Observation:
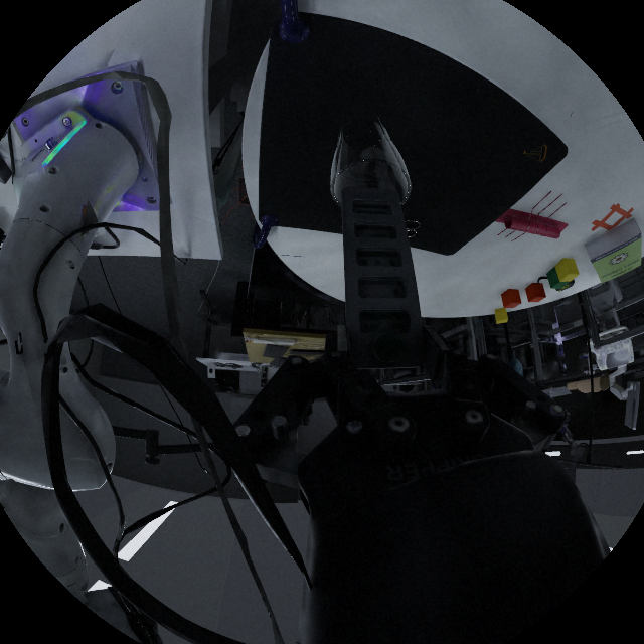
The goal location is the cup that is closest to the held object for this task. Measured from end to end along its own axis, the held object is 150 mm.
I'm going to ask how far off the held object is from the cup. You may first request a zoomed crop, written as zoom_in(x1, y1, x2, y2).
zoom_in(170, 100, 570, 500)
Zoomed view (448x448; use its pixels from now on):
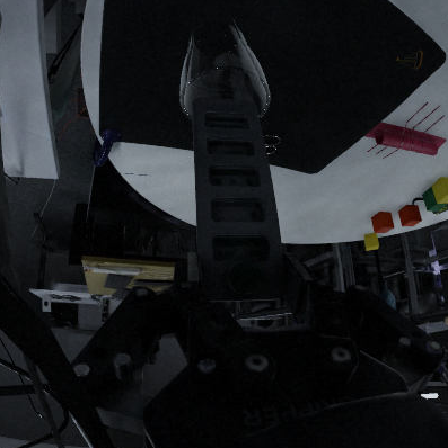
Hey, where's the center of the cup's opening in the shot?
[225, 101]
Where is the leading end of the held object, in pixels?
[223, 100]
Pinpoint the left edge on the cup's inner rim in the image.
[184, 107]
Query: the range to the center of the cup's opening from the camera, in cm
25.6 cm
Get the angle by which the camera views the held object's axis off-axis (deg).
43
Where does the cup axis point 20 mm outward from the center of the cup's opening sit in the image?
[227, 118]
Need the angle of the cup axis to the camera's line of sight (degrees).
44
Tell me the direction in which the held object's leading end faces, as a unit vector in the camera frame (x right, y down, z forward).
[0.01, -0.95, 0.31]
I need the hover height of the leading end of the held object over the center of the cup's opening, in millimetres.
17
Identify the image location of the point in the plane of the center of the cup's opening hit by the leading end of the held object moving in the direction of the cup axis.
[221, 86]
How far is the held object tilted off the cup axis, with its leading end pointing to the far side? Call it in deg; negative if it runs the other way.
1
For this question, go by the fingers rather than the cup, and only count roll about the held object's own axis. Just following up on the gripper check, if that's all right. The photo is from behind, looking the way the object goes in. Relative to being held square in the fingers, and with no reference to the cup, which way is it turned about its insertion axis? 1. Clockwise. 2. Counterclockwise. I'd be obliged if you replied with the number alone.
1
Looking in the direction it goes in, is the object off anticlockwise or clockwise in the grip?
clockwise
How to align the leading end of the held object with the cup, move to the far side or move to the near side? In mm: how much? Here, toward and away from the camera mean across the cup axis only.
18 mm to the far side
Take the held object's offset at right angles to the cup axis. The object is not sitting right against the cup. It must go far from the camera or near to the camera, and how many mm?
Far from the camera, by 18 mm.
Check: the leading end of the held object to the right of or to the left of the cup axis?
Left
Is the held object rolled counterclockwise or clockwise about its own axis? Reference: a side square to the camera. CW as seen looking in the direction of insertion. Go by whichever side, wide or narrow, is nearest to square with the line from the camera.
Clockwise
